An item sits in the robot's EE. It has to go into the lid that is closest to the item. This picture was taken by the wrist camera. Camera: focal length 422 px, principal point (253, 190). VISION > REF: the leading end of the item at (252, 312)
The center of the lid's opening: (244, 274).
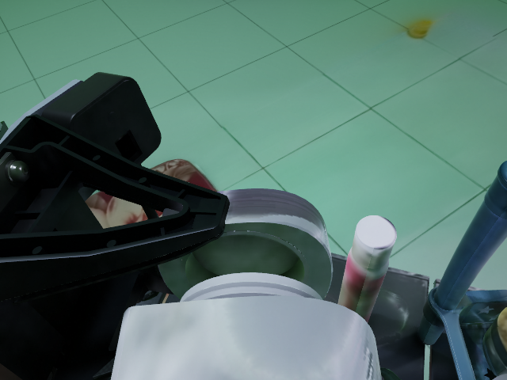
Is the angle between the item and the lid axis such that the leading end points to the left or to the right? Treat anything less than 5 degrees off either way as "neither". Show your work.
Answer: Leading end at (252, 312)
10 mm back along its center line: (251, 353)
If it were straight, that would be at (250, 352)
The difference has a component of 1.0 px to the right
At about 4.39 px/mm, that's 1.0 / 4.39 = 0.2 mm
Its rear end leans asin(0.2 / 10) = 1° that way, so its leading end points to the left
=> neither
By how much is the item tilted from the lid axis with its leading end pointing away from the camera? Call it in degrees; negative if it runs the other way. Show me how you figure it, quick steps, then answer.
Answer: If it were straight, the item would be seen about 59° from end-on
It's seen about 62° from end-on
Its rear end leans 62 - 59 = 3° further from the camera, so its leading end points nearer to the camera
=> -3
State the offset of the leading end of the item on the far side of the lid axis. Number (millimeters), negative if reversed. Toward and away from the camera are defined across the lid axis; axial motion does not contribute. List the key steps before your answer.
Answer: Leading end at (252, 312), lid at (244, 274)
Gap along the axis ≈ 25.0 mm
Pushed straight in, it lands at (254, 235)
Its miss has a component of 39.5 px nearer to the camera
Scale that way ≈ 2.07 px/mm
Offset = 39.5 / 2.07 = 19.1 mm
=> -19.1
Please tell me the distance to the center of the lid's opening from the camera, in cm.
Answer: 13.7 cm
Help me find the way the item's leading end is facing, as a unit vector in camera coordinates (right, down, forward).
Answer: [0.01, -0.72, 0.70]
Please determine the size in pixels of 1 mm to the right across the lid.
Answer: 3.1
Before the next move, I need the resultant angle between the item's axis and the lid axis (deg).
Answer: 3
